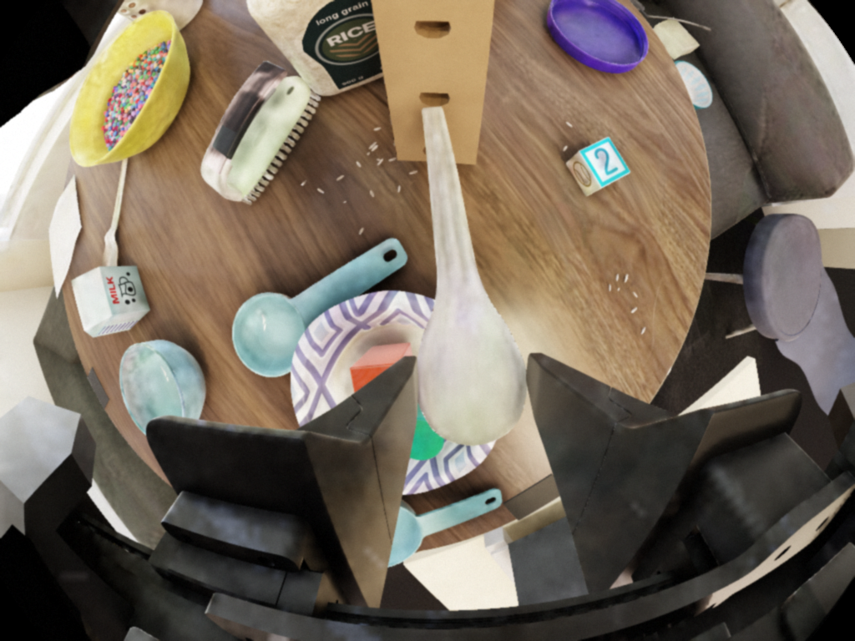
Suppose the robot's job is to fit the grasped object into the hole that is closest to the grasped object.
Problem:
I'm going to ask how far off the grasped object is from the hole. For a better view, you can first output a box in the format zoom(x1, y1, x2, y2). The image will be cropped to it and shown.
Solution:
zoom(380, 70, 480, 170)
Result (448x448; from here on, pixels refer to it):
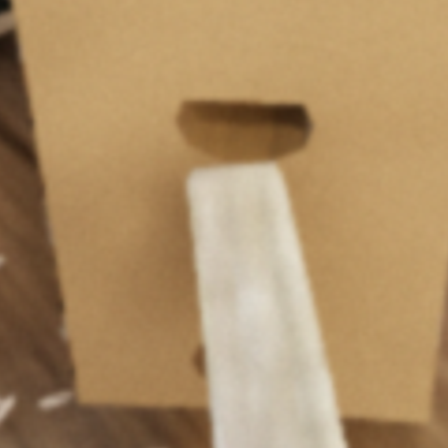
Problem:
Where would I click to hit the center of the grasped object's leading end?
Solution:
(234, 176)
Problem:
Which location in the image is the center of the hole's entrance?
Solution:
(244, 132)
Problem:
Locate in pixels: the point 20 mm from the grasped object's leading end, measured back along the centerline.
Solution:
(255, 299)
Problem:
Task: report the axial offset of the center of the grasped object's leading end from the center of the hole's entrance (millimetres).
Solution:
7.9 mm
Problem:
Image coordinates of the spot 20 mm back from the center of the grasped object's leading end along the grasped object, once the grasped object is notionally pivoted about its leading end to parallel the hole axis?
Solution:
(216, 298)
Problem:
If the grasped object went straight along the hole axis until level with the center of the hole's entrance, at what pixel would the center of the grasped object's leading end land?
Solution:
(240, 133)
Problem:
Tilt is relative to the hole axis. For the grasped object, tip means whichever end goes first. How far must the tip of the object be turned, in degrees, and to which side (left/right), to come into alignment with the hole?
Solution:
11 degrees, right
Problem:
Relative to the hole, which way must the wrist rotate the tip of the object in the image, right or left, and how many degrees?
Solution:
Right, 11 degrees
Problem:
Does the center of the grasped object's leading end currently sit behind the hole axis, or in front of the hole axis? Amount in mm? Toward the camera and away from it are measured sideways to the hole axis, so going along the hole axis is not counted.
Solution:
Behind, 0.2 mm
